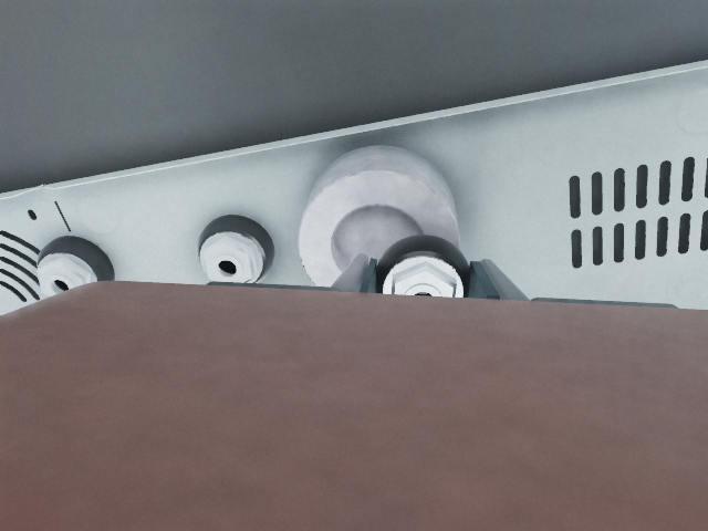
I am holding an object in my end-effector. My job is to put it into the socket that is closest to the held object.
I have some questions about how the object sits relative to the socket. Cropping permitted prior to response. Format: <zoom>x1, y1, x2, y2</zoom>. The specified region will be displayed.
<zoom>190, 110, 530, 450</zoom>
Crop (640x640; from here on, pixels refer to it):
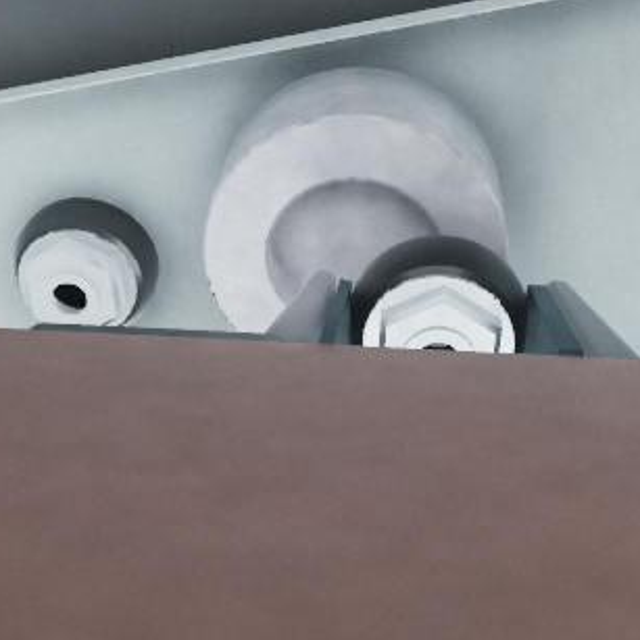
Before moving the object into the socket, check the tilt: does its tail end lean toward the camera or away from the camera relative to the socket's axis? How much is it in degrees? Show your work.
Leading end at [437, 316]
10 mm back along its center line: [438, 345]
If it were straight, that would be at [439, 349]
The difference has a component of 3.0 px toward the camera
At about 5.29 px/mm, that's 3.0 / 5.29 = 0.6 mm
Its tail end leans asin(0.6 / 10) = 3° that way, so its leading end points away from the camera
=> toward, 3°
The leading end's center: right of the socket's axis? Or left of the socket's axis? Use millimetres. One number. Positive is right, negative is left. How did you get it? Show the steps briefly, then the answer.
Leading end at [437, 316], socket at [353, 260]
Gap along the axis ≈ 14.3 mm
Pushed straight in, it lands at [436, 274]
Its miss has a component of 82.4 px right
Scale that way ≈ 5.65 px/mm
Offset = 82.4 / 5.65 = 14.6 mm
=> +14.6
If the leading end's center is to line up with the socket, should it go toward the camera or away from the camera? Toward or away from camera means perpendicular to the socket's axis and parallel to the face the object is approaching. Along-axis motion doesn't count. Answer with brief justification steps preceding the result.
Leading end at [437, 316], socket at [353, 260]
Gap along the axis ≈ 14.3 mm
Pushed straight in, it lands at [436, 274]
Its miss has a component of 13.1 px away from the camera
Scale that way ≈ 4.93 px/mm
Offset = 13.1 / 4.93 = 2.7 mm
=> toward
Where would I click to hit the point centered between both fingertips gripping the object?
[436, 343]
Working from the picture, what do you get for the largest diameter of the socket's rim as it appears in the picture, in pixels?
180 px
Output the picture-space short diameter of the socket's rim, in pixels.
157 px
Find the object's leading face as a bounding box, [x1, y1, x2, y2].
[348, 234, 528, 392]
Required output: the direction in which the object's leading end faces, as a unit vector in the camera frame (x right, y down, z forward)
[0.10, -0.45, 0.89]
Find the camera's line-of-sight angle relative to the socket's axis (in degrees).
28°
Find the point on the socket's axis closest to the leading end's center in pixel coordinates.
[350, 300]
